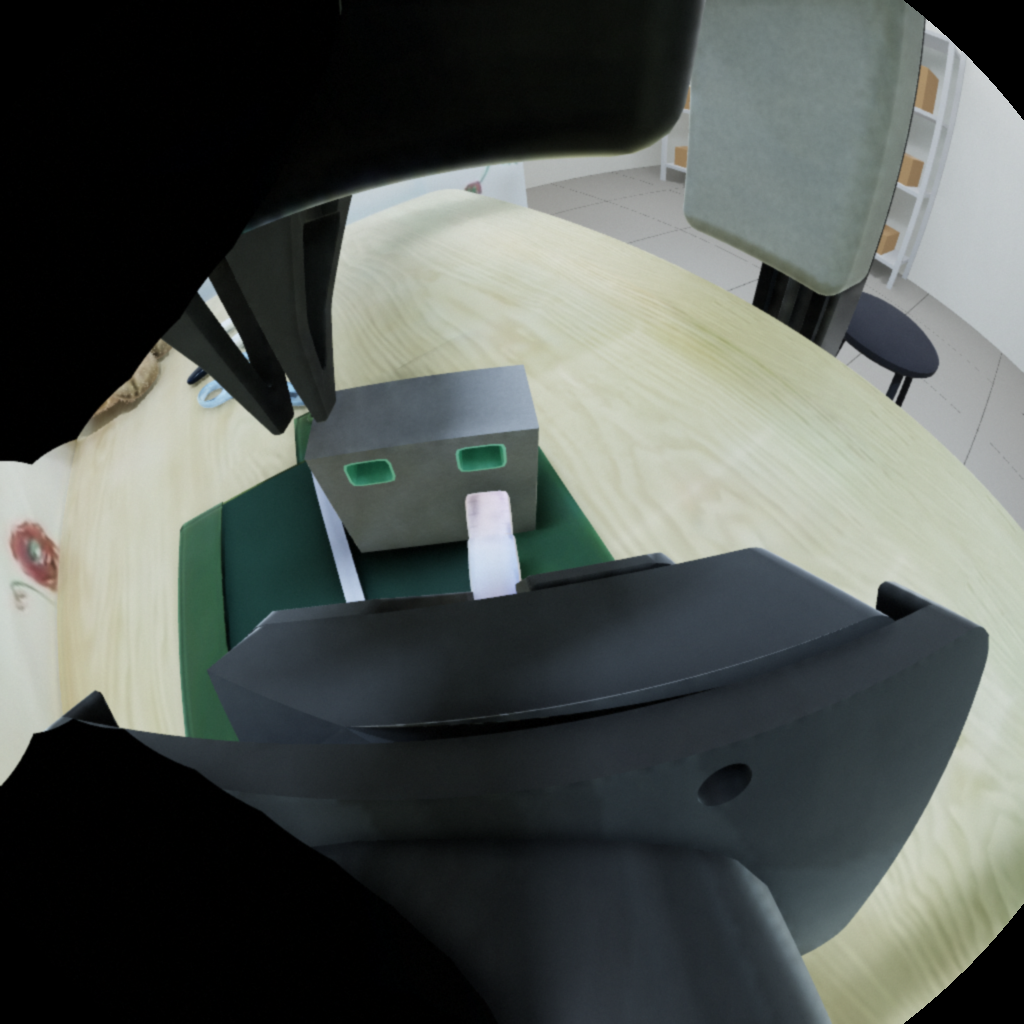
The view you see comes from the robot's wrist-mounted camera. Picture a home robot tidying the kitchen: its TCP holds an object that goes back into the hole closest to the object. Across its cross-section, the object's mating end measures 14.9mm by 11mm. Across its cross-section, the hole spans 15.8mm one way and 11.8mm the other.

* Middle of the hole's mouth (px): (481, 458)
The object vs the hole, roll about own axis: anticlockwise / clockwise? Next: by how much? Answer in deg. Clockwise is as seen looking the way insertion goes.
1° clockwise
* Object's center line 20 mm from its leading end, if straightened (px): (493, 548)
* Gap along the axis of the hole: 14.2 mm
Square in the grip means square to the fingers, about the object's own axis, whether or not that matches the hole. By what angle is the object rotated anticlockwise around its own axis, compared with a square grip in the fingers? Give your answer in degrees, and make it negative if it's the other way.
-6
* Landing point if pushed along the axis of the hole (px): (483, 465)
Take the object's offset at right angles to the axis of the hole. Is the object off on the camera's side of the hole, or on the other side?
the other side
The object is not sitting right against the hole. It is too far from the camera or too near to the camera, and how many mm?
Too far from the camera, by 4.3 mm.
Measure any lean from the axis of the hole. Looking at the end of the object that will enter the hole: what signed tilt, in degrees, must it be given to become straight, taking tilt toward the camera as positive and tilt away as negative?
6°
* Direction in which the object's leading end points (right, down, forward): [-0.11, -0.77, 0.63]
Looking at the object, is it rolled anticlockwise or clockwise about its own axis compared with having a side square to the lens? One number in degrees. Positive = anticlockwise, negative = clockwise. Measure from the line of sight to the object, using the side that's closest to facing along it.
-1
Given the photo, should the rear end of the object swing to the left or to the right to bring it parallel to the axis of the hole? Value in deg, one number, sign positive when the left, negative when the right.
-1
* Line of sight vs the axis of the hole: 49°
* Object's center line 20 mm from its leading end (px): (491, 544)
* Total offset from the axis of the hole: 4.3 mm
